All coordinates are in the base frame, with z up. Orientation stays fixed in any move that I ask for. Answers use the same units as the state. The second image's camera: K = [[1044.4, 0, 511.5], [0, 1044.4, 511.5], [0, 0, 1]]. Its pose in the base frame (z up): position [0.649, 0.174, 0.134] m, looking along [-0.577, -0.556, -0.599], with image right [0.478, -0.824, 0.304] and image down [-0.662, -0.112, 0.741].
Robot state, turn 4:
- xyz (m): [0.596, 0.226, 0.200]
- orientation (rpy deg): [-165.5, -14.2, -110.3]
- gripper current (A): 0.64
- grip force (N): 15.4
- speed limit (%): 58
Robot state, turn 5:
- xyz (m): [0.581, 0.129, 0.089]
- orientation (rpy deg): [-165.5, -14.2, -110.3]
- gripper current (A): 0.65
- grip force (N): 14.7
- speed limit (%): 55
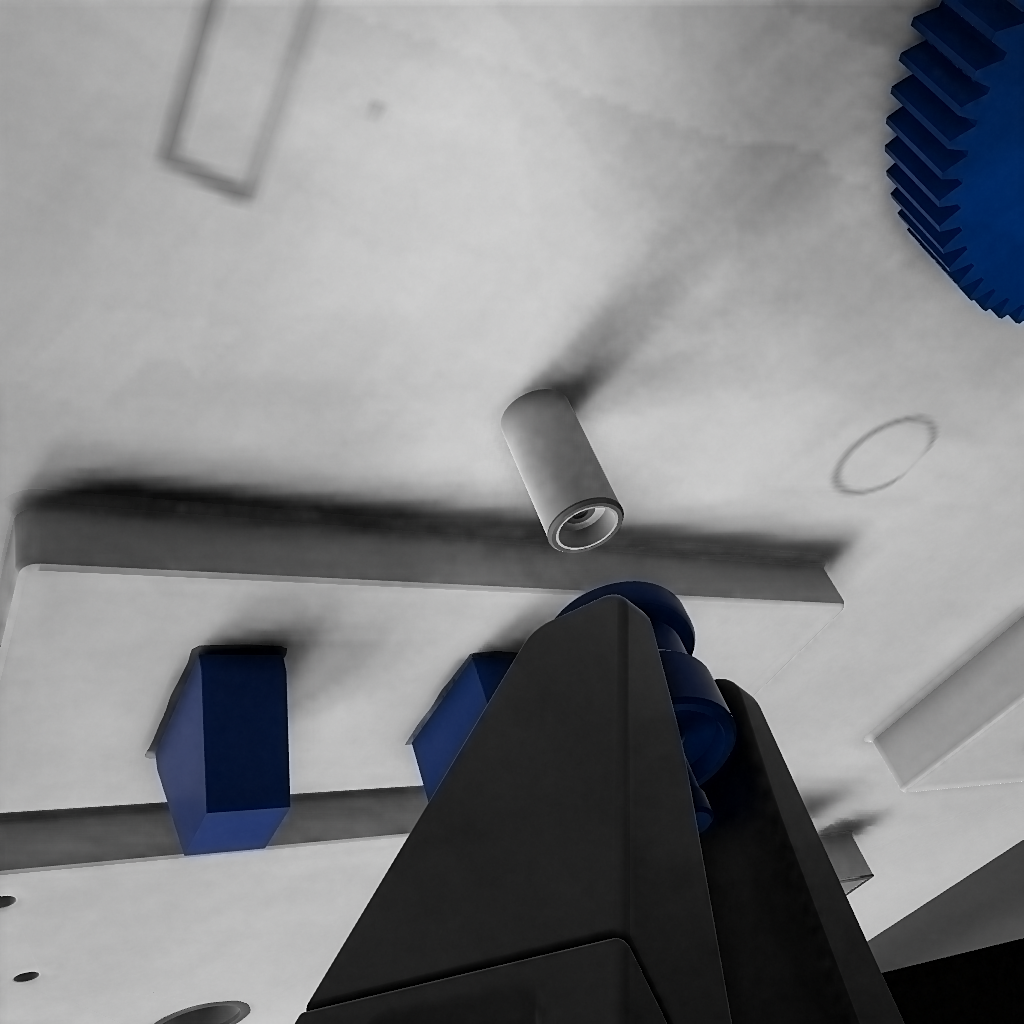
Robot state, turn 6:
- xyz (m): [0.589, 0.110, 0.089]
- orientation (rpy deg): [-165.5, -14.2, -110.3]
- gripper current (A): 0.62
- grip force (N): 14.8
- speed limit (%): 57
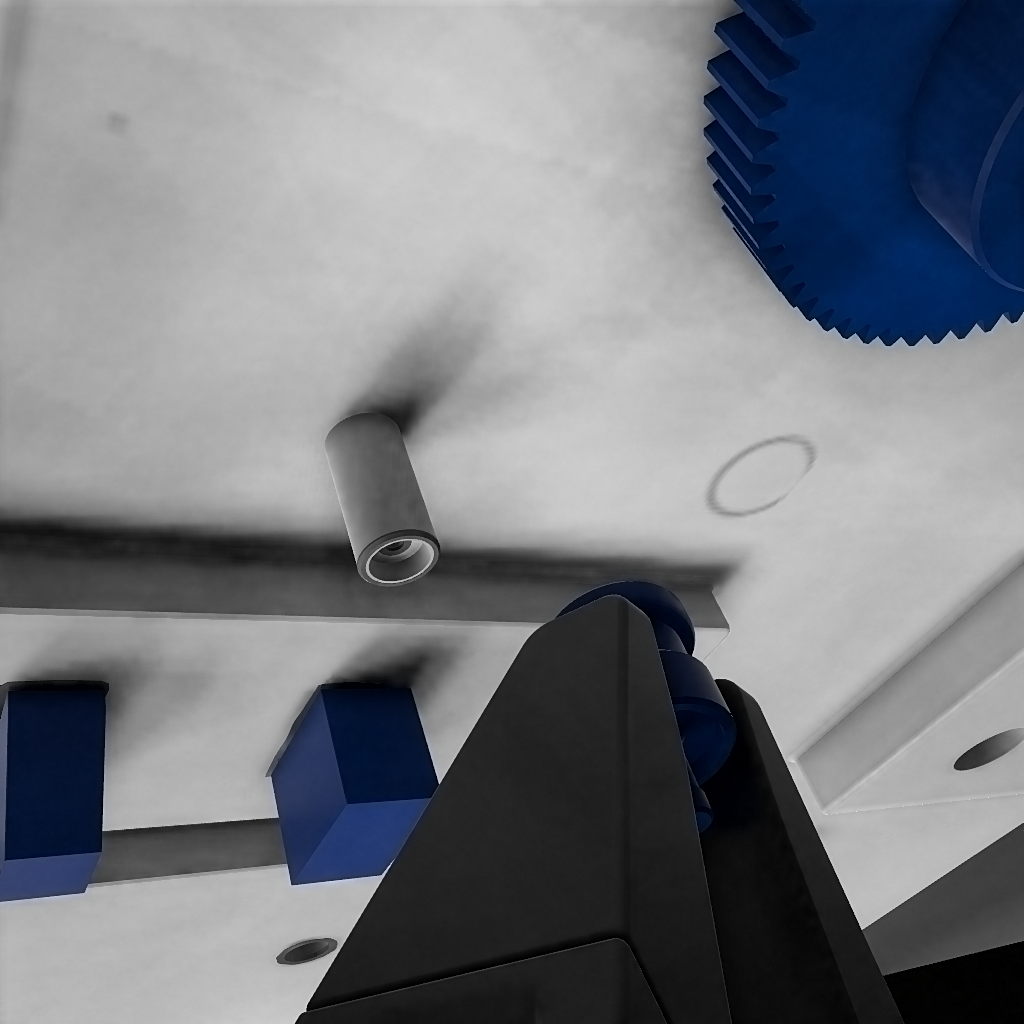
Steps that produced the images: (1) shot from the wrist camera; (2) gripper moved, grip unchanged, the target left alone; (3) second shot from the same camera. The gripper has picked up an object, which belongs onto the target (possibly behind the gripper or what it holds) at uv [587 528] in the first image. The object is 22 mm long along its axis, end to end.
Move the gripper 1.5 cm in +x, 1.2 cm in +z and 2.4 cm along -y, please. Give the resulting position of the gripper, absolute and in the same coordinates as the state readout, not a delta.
[0.604, 0.086, 0.101]
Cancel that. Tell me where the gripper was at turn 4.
[0.596, 0.226, 0.200]
